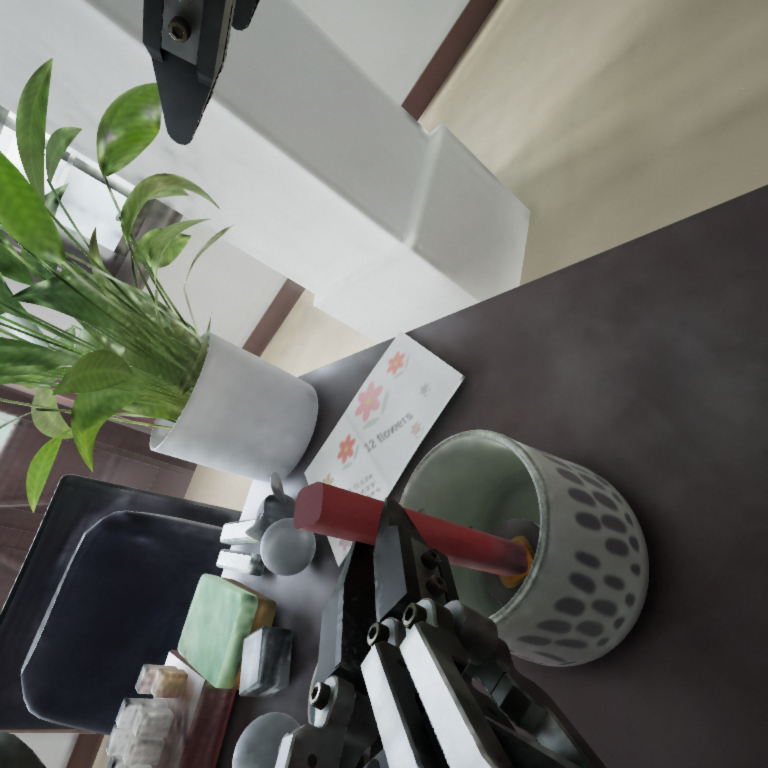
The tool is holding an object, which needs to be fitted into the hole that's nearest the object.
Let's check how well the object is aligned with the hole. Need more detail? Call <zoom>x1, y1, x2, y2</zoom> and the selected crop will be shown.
<zoom>420, 490, 600, 670</zoom>
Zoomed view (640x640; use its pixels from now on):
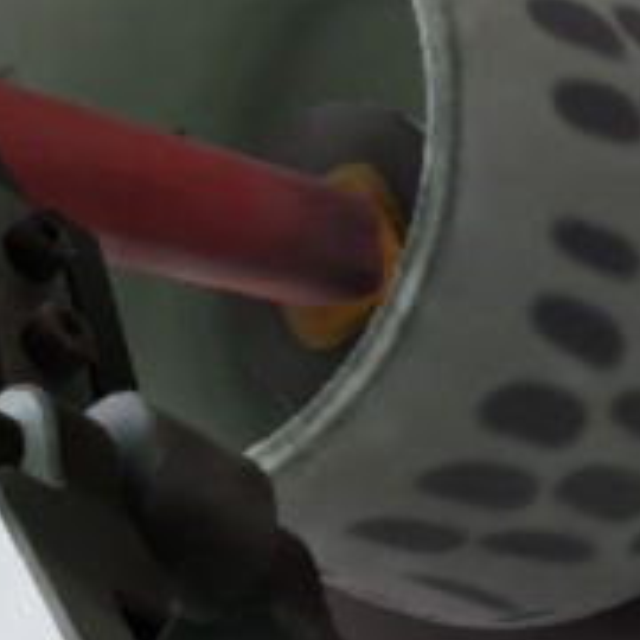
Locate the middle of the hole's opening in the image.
(337, 253)
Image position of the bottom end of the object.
(328, 247)
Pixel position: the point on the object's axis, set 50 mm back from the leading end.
(92, 184)
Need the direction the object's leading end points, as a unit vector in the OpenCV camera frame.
[0.73, 0.37, 0.57]
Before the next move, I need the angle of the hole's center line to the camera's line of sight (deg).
36°
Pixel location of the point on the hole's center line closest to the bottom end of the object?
(294, 240)
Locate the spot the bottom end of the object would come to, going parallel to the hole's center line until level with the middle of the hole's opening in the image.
(371, 261)
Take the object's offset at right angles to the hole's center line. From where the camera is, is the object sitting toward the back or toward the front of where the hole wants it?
front
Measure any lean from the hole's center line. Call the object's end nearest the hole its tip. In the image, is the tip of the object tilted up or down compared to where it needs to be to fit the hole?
up
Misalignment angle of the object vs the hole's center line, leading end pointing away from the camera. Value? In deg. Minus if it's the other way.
3
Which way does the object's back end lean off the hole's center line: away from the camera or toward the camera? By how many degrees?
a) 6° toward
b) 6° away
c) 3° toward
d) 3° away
c
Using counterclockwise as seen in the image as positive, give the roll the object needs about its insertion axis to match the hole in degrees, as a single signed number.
20
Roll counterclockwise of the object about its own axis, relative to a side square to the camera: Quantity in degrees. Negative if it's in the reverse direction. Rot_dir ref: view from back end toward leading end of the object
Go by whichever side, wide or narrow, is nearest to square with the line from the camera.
20
